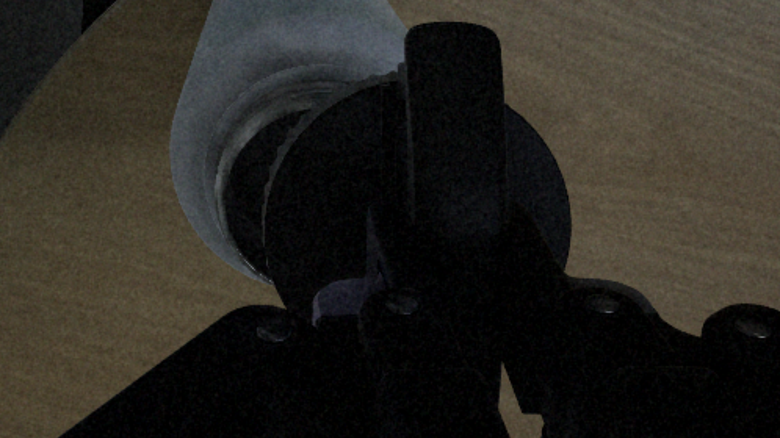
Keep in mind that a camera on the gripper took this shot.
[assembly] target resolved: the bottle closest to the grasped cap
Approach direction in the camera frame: [-0.02, -0.29, 0.96]
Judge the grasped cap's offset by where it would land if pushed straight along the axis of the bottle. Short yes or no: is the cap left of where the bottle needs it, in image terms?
No
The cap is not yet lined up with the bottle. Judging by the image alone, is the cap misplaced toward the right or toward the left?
Toward the right
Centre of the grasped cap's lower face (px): [404, 211]
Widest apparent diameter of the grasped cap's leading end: 284 px
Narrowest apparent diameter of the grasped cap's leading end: 275 px
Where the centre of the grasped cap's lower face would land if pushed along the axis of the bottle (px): [392, 176]
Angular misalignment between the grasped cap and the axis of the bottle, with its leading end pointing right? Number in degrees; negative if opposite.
-3
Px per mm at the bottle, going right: 3.7
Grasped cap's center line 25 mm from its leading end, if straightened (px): [421, 257]
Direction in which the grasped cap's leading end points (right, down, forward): [-0.03, -0.11, 0.99]
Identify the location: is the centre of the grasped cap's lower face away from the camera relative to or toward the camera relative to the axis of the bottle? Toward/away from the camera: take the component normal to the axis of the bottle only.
Toward
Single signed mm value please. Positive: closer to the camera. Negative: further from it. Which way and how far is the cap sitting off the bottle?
3.0
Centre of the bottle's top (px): [322, 203]
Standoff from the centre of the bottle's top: 23.8 mm
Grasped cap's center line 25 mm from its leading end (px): [421, 237]
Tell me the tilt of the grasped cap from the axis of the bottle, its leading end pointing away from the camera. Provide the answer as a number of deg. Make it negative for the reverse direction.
10
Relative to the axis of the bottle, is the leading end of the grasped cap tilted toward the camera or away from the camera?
Away
